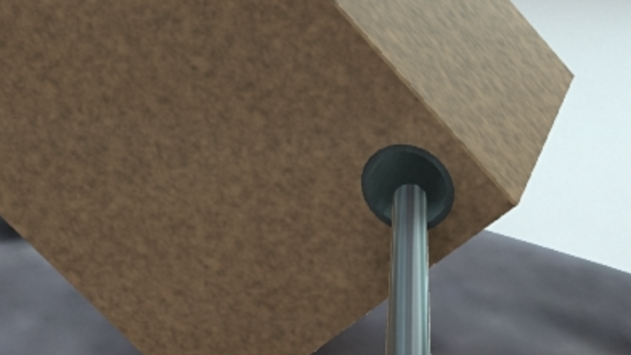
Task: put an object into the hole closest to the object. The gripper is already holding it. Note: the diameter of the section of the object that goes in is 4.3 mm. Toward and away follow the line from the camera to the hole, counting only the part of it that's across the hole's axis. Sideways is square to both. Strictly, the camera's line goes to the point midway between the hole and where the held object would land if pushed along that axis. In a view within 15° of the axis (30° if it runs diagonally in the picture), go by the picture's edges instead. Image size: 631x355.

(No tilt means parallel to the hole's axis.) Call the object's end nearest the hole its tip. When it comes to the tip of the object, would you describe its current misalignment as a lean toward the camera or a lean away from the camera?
Away

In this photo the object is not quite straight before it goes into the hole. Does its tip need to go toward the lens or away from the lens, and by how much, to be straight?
Toward the lens, 7°

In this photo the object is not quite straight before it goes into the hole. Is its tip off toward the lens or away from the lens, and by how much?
Away from the lens, 7°

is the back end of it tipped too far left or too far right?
right

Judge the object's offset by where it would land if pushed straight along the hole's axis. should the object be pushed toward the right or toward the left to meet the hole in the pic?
toward the left
